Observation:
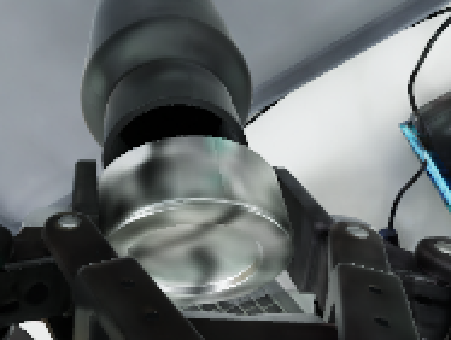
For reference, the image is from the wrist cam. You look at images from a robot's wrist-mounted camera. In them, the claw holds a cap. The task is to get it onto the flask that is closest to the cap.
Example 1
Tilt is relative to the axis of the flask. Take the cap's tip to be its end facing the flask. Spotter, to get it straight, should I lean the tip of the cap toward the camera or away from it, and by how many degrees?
Away from the camera, 16°
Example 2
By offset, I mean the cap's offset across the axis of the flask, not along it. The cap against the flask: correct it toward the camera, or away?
toward the camera
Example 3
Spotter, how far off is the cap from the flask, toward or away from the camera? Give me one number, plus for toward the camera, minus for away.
-5 mm
